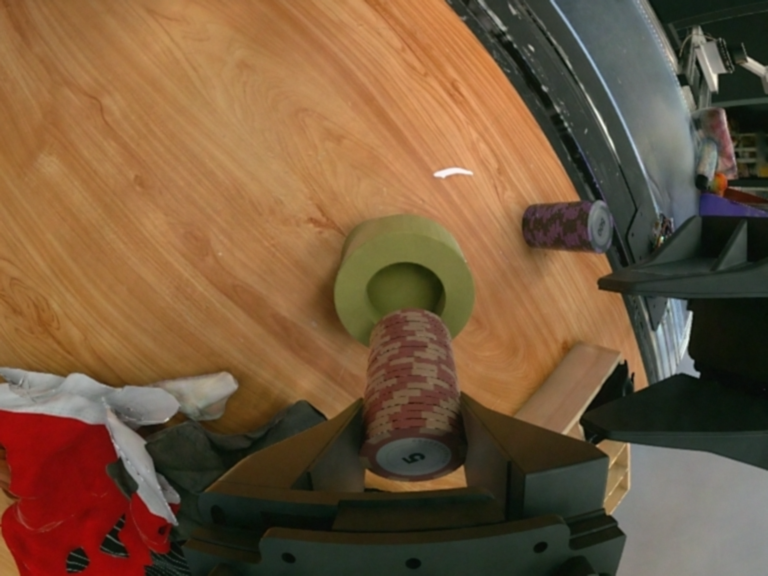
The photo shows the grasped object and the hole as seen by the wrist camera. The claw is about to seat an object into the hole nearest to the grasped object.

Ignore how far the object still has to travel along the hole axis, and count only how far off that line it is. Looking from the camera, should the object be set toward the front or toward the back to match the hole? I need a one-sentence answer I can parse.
It should be set toward the front.
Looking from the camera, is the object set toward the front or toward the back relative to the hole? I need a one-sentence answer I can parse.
It is set toward the back.
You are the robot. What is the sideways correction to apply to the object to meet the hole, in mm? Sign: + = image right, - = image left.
-2.1 mm
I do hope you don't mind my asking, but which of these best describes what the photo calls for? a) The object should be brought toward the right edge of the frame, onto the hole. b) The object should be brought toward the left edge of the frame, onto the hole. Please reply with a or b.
b
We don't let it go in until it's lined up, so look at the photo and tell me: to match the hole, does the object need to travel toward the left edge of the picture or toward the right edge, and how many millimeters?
Toward the left edge, 2.1 mm
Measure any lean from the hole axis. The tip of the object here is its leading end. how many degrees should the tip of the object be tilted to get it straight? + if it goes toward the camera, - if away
-5°
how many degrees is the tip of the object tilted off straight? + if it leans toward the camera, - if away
+5°
